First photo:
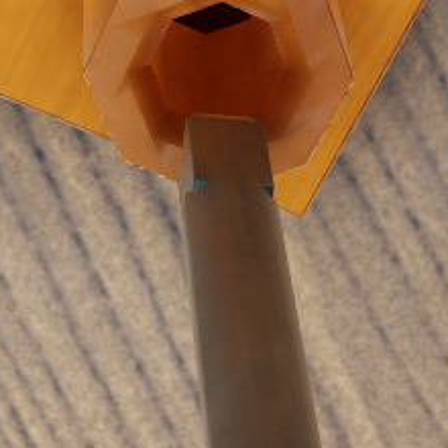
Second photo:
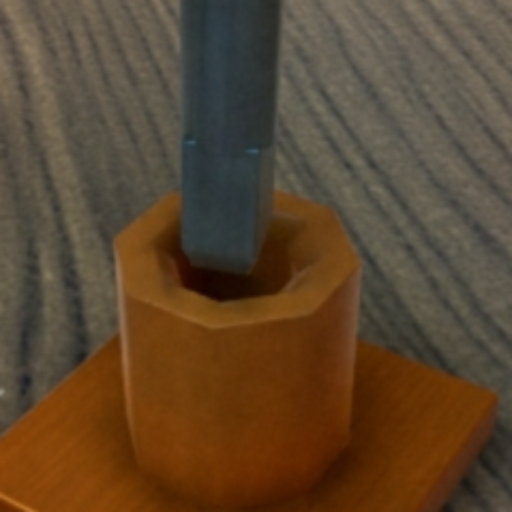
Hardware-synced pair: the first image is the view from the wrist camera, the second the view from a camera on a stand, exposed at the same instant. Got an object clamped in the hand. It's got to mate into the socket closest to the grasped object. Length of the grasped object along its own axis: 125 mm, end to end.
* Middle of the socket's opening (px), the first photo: x=219, y=76
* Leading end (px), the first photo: x=218, y=140
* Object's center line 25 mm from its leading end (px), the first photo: x=236, y=265
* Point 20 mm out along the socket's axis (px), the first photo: x=228, y=169
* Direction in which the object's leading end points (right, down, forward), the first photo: [-0.06, -0.64, 0.77]
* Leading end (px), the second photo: x=227, y=256
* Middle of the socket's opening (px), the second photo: x=235, y=249
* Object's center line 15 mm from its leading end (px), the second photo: x=229, y=133
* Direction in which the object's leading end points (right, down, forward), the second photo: [0.00, 0.77, 0.64]
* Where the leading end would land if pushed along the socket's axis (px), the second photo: x=227, y=279
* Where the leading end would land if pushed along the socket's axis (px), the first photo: x=217, y=126
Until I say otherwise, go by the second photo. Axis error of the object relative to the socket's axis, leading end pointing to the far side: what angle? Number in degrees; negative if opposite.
+0.4
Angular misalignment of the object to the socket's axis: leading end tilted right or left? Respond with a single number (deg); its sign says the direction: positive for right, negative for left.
-1.2
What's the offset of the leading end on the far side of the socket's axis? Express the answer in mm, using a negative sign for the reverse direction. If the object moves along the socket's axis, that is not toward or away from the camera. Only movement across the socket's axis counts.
-5.6
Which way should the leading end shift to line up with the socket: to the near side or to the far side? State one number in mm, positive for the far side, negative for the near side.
+5.6
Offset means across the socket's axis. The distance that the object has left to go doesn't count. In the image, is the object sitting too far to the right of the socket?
No
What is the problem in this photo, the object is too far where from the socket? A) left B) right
A
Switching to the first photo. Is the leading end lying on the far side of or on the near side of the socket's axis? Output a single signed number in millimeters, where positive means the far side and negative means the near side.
+5.6
